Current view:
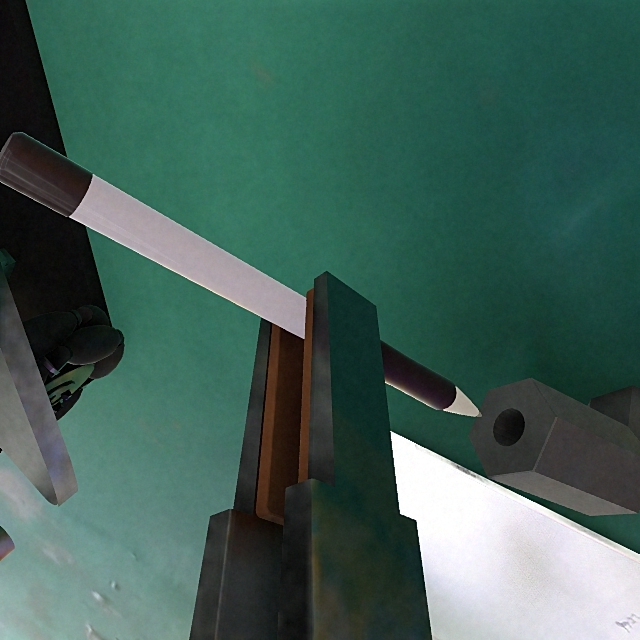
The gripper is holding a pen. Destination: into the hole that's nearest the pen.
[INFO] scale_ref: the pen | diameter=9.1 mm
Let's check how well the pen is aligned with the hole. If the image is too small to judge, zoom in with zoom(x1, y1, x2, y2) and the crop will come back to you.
zoom(380, 310, 560, 490)
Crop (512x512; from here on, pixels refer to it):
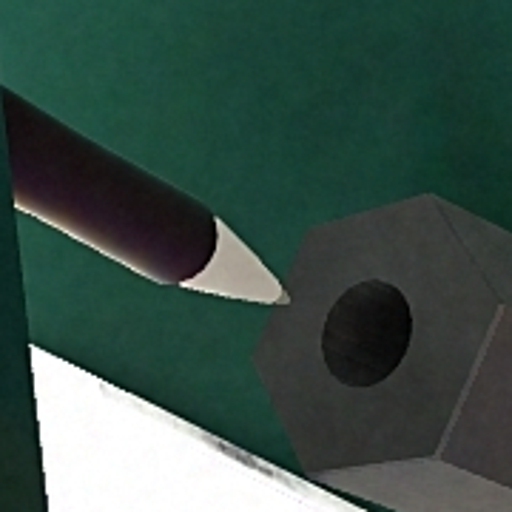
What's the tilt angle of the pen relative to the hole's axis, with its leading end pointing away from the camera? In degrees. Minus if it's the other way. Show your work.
If it were straight, the pen would be seen about 46° from end-on
It's seen about 34° from end-on
Its back end leans 46 - 34 = 12° towards the camera, so its leading end points away from the camera
So: 12
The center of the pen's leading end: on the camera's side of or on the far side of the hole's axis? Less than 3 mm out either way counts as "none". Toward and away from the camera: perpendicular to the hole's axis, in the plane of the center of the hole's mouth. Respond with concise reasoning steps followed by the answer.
Leading end at (287, 300), hole at (365, 333)
Gap along the axis ≈ 12.3 mm
Pushed straight in, it lands at (366, 335)
Its miss has a component of 1.2 px towards the camera
Scale that way ≈ 7.12 px/mm
Offset = 1.2 / 7.12 = 0.2 mm
So: none
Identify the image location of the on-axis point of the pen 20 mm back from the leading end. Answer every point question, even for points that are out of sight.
(181, 242)
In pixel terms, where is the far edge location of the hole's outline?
(327, 316)
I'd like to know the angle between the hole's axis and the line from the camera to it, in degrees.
44
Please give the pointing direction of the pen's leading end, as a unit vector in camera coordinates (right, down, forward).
[0.70, 0.39, 0.60]
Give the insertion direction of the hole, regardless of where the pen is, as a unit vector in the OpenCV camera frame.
[0.82, 0.38, 0.42]
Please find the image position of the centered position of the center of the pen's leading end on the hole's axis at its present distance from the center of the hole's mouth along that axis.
(287, 298)
